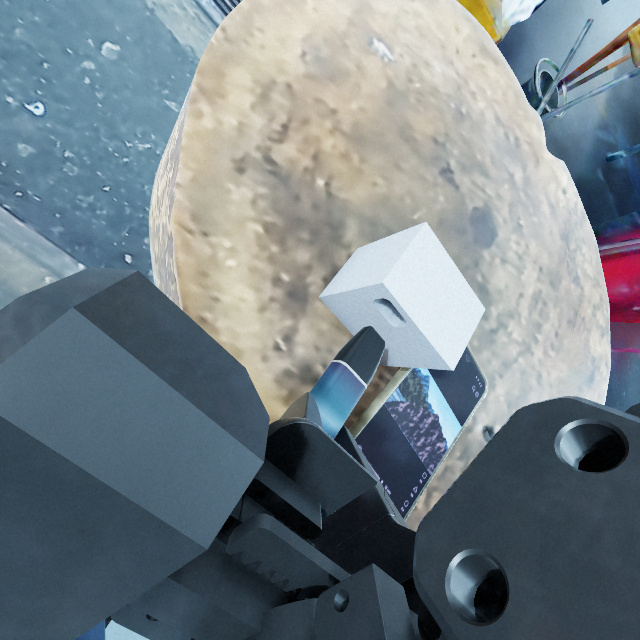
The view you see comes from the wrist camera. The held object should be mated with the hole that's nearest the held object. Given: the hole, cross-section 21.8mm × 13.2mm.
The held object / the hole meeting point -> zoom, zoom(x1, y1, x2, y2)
zoom(290, 260, 460, 430)
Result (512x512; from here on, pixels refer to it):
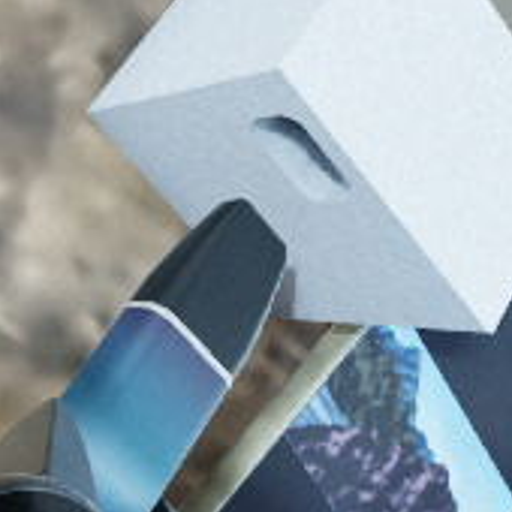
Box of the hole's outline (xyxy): [250, 115, 353, 202]
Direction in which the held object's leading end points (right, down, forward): [0.56, -0.71, 0.42]
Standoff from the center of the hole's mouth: 14.2 mm
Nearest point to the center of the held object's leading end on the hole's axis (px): (262, 218)
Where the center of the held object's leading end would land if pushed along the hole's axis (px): (298, 166)

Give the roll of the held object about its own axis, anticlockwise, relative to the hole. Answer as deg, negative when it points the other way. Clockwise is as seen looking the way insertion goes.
+1

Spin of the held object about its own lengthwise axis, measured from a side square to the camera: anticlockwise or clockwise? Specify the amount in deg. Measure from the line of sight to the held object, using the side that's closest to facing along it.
Clockwise, 31 deg

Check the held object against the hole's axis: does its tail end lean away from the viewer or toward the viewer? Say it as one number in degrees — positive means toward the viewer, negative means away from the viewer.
+1

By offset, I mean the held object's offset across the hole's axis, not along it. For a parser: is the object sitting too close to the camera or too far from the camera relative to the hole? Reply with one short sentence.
It is too far from the camera.

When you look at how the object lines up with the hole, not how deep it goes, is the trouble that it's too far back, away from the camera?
Yes
